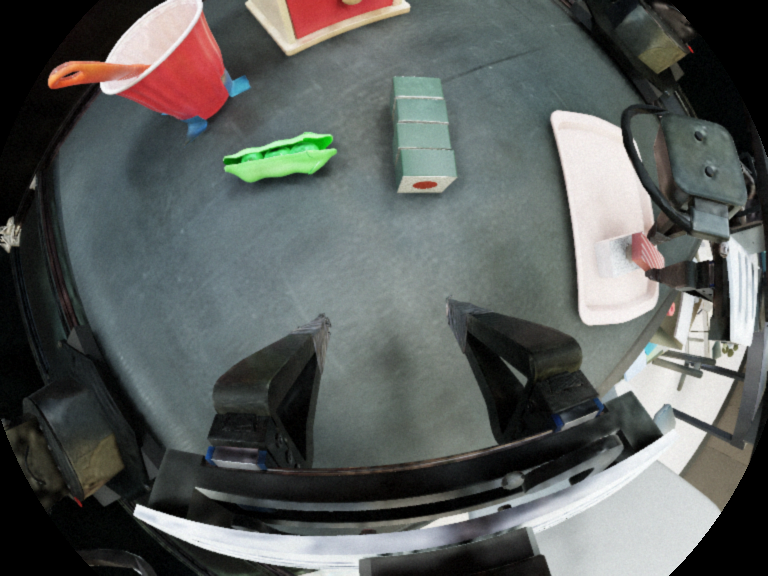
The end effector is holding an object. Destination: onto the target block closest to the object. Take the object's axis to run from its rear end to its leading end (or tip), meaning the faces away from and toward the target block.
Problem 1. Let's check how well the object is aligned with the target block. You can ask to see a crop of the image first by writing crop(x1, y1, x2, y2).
crop(580, 200, 700, 320)
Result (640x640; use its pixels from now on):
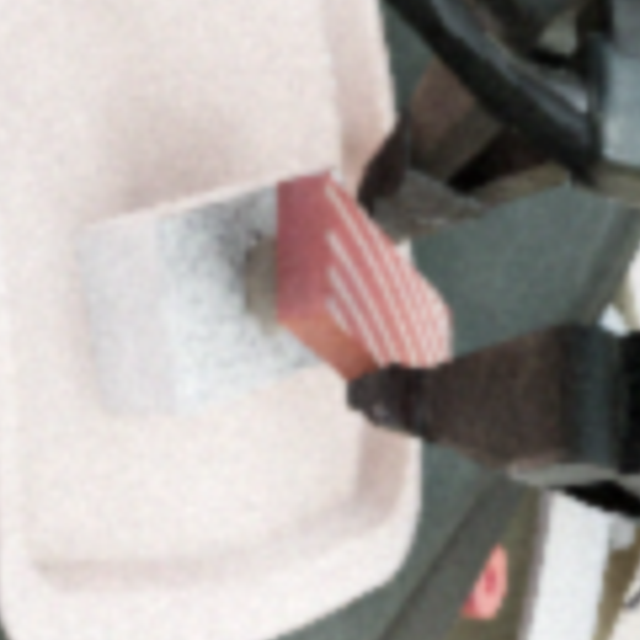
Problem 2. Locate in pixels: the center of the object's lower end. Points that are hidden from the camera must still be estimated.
[344, 317]
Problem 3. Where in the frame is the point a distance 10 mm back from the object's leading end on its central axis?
[389, 314]
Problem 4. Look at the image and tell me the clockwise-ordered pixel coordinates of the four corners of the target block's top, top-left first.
[151, 219], [346, 163], [375, 344], [185, 426]
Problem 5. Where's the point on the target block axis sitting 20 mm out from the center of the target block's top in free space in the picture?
[352, 281]
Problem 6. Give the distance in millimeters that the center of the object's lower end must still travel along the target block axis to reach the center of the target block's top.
15.1 mm
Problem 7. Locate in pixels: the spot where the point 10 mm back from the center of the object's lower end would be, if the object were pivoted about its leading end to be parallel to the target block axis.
[384, 316]
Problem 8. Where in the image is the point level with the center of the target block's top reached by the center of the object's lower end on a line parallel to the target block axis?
[286, 320]
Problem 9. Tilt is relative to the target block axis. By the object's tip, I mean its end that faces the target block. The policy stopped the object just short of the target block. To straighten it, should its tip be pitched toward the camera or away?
Its tip should be pitched away from the camera.
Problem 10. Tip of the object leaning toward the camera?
Yes
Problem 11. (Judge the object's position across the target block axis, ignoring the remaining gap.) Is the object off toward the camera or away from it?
away
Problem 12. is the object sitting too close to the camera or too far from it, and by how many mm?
too far from the camera, 3.4 mm
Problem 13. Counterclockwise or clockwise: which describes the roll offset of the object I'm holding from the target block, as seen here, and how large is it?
Clockwise, 27°.
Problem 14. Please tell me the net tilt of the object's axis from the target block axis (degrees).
14 degrees
